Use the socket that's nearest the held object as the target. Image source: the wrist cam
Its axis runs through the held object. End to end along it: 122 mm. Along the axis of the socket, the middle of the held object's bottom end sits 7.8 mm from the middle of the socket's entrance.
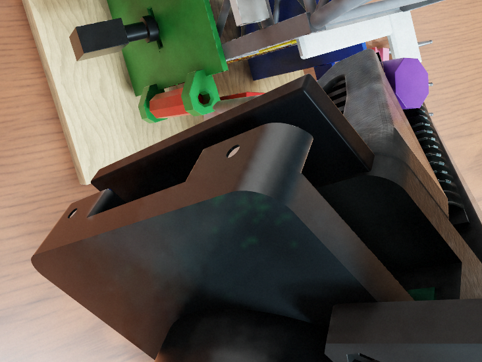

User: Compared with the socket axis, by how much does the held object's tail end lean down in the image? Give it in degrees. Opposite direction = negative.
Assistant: 1

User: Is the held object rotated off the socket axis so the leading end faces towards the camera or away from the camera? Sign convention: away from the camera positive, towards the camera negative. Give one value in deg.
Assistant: -1

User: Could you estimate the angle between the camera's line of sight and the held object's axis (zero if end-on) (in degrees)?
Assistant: 29°

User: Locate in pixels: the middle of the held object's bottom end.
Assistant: [214, 107]

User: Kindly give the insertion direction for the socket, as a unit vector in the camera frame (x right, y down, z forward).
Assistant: [-0.55, 0.05, 0.83]

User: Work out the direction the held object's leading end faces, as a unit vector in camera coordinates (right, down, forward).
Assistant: [-0.56, 0.03, 0.83]

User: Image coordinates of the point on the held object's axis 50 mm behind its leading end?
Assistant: [273, 100]

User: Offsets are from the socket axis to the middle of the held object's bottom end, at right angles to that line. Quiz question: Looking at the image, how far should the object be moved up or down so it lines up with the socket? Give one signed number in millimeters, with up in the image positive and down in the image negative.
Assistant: +5.8 mm

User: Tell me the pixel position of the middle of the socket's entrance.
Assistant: [205, 97]

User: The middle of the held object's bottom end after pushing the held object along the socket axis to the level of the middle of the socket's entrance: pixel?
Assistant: [207, 108]

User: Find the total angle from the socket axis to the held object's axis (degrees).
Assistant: 1°
